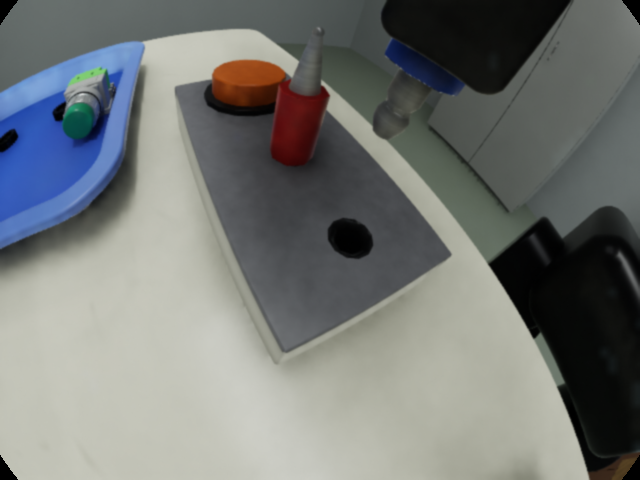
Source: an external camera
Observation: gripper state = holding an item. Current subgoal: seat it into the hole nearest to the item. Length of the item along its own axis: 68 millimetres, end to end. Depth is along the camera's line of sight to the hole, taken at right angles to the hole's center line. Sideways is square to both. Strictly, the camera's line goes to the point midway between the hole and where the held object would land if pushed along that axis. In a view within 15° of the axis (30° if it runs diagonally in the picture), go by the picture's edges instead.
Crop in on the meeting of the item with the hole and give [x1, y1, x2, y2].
[140, 0, 490, 350]
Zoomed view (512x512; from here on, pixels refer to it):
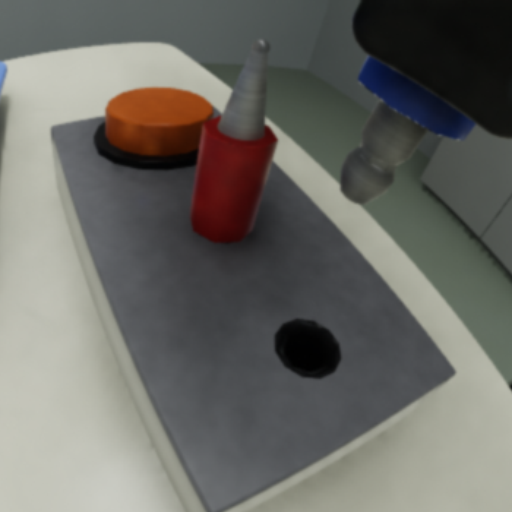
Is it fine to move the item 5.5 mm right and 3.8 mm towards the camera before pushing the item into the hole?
No. Tilt the item's top 5.9 deg left, pivoting on its leading end. Then make that move, and guide it straight in.
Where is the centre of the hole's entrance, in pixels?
x=308, y=347
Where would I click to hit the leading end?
x=353, y=195
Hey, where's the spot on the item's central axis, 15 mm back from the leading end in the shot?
x=400, y=120
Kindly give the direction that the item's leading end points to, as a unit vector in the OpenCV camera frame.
[-0.31, 0.48, 0.82]
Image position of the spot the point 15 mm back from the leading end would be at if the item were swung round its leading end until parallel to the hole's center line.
x=390, y=114
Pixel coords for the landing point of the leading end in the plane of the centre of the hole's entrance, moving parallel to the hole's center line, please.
x=292, y=323
